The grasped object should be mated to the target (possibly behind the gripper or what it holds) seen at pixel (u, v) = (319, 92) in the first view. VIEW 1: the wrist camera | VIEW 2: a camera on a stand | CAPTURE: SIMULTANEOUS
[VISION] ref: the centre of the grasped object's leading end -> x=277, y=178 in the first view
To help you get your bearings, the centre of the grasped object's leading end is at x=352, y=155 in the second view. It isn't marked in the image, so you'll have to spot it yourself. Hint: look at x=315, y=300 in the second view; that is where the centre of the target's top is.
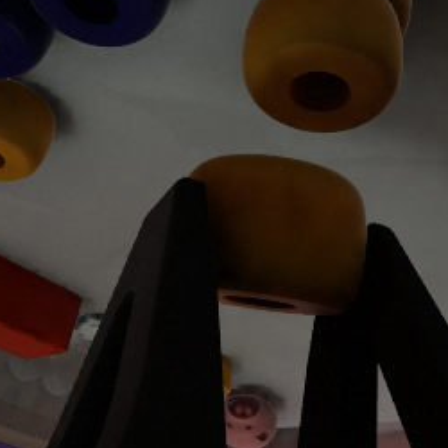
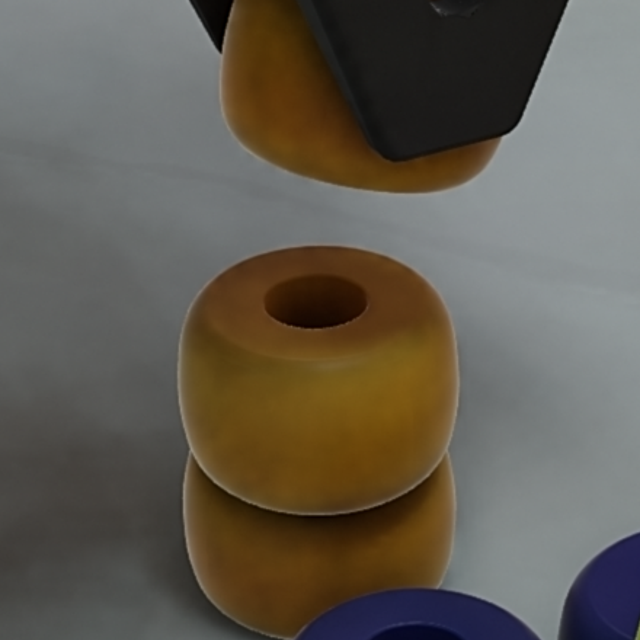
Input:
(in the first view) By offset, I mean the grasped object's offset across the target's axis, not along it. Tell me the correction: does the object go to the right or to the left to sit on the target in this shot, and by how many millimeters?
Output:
To the right, 5.6 millimeters

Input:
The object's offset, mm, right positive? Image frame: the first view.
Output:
-5.6 mm

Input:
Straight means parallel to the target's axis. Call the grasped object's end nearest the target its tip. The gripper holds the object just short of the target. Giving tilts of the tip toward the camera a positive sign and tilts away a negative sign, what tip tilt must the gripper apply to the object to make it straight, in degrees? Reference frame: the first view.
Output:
-17°

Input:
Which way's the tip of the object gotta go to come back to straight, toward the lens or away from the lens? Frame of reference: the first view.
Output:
Away

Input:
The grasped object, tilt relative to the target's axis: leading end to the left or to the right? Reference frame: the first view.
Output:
Right

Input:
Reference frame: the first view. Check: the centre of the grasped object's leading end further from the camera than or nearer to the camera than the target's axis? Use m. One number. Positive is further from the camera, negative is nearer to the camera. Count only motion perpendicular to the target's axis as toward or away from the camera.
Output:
-0.0005

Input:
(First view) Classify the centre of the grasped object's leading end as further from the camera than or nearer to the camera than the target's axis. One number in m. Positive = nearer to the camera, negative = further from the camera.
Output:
0.0005
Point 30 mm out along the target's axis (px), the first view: x=308, y=251
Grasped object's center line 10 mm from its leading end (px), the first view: x=267, y=243
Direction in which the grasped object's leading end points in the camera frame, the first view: [0.13, -0.92, 0.38]
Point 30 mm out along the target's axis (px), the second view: x=306, y=35
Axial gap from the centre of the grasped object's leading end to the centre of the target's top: 0.0186 m
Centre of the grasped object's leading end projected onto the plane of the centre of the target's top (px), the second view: x=357, y=318
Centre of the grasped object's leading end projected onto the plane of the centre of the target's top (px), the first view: x=287, y=87
